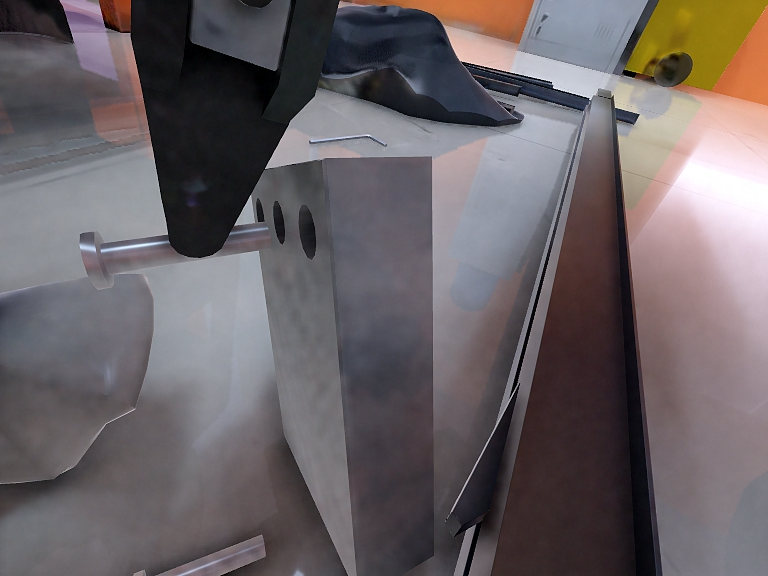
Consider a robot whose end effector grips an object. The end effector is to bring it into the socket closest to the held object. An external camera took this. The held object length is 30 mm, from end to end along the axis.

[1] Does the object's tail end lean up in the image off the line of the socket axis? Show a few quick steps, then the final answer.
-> Leading end at [267, 235]
30 mm back along its center line: [90, 261]
If it were straight, that would be at [87, 254]
The difference has a component of 7.7 px down in the image
At about 5.99 px/mm, that's 7.7 / 5.99 = 1.3 mm
Its tail end leans asin(1.3 / 30) = 2° that way, so its leading end points up in the image
=> No

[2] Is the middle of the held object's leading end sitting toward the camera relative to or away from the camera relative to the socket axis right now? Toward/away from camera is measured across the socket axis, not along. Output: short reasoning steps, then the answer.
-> Leading end at [267, 235], socket at [278, 222]
Gap along the axis ≈ 4.2 mm
Pushed straight in, it lands at [287, 232]
Its miss has a component of 7.5 px toward the camera
Scale that way ≈ 1.1 px/mm
Offset = 7.5 / 1.1 = 6.8 mm
=> Toward
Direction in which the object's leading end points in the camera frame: [0.88, -0.21, 0.42]
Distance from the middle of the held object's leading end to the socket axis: 7.2 mm
